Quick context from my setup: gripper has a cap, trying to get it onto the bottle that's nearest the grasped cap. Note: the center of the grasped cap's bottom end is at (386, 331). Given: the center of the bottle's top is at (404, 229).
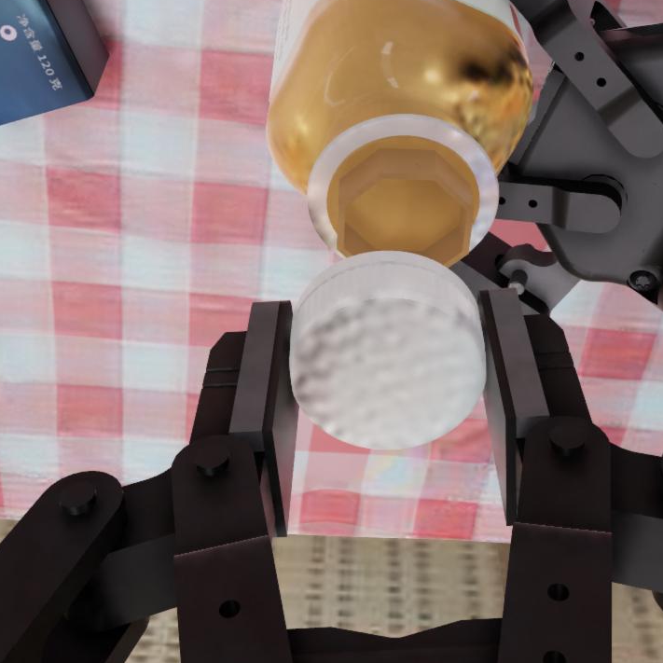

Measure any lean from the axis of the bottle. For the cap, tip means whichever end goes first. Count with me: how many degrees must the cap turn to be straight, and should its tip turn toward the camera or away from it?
6 degrees, toward the camera.

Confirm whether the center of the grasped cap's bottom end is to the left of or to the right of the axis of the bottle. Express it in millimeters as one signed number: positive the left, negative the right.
4.3

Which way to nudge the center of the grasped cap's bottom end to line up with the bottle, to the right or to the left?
Right

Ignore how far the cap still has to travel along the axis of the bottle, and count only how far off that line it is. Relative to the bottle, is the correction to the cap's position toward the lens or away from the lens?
Toward the lens

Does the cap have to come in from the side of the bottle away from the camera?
Yes
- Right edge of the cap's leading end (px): (481, 327)
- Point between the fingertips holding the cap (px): (387, 355)
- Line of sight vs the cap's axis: 36°
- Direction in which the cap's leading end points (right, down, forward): [-0.01, -0.44, 0.90]
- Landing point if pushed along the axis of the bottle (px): (384, 237)
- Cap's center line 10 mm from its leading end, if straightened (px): (387, 368)
